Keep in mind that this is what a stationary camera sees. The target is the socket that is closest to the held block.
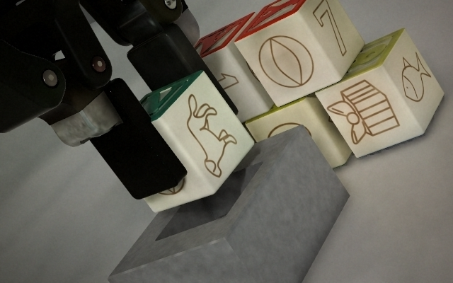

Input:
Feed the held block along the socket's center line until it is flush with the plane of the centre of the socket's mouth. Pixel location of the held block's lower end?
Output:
(214, 191)
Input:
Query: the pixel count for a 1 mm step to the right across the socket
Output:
3.1
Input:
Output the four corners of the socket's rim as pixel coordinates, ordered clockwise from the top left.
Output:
(194, 187), (264, 160), (226, 216), (153, 242)
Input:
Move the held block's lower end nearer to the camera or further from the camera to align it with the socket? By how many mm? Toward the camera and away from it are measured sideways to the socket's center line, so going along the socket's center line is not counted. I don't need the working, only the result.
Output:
5.6 mm nearer
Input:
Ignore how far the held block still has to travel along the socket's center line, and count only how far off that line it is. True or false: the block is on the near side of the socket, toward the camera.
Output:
False
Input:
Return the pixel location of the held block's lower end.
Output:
(205, 178)
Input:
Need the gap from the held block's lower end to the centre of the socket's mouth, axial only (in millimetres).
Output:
5.3
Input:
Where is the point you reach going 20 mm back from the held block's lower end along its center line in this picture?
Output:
(171, 130)
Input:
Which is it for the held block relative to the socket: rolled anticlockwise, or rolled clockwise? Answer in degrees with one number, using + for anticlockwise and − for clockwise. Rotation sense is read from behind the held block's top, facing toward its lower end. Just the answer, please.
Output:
-5
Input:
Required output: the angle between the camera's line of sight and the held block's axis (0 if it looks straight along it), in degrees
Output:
74
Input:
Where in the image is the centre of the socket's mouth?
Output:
(209, 201)
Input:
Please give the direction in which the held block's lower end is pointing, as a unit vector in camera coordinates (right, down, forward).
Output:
[0.55, 0.79, 0.27]
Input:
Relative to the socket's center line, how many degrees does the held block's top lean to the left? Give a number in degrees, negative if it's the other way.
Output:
0
